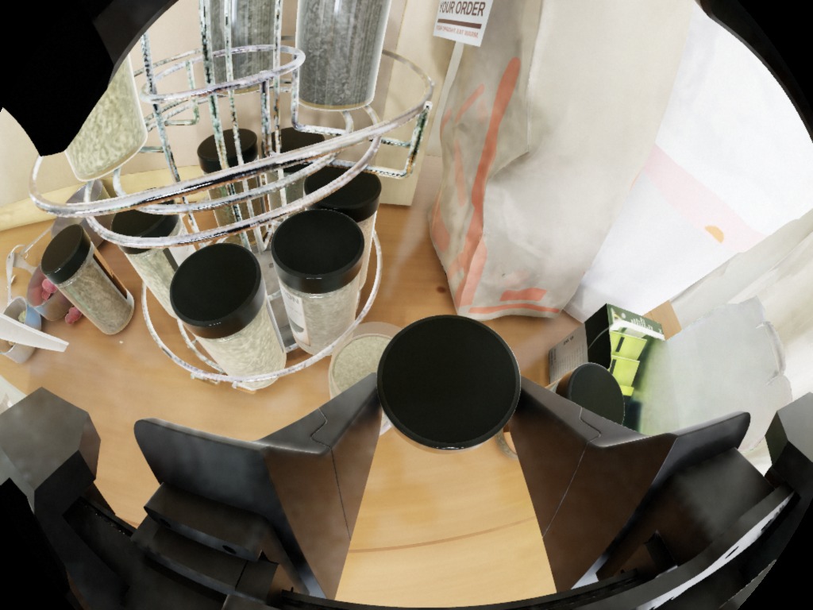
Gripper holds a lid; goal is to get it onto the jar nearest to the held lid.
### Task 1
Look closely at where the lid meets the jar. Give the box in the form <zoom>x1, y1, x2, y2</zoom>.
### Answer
<zoom>310, 280, 600, 570</zoom>
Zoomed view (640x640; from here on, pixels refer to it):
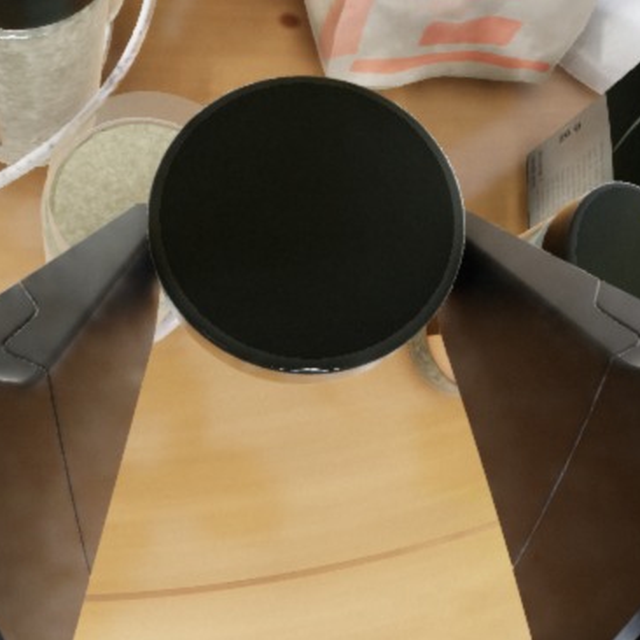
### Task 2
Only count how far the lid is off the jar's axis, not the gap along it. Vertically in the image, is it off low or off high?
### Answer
Low
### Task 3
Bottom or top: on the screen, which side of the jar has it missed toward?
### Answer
bottom
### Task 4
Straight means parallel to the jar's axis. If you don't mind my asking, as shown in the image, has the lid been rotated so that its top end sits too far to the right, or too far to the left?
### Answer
Its top end sits 13° too far to the left.
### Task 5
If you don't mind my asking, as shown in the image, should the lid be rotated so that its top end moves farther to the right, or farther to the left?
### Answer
Its top end should move 13° farther to the right.
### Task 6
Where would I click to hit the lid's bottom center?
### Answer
(301,239)
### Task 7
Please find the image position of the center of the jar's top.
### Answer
(145,206)
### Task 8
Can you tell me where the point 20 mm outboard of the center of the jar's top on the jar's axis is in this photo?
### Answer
(157,170)
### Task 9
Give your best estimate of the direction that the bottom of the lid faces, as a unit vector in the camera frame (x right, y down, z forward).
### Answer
[0.02, 0.56, 0.83]
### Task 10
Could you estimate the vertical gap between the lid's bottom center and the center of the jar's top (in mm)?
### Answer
38
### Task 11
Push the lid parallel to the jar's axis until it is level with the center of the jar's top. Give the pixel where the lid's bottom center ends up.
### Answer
(241,291)
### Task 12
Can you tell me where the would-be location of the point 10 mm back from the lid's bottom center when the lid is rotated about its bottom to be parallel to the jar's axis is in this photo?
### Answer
(324,219)
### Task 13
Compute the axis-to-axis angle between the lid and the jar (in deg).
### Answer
13
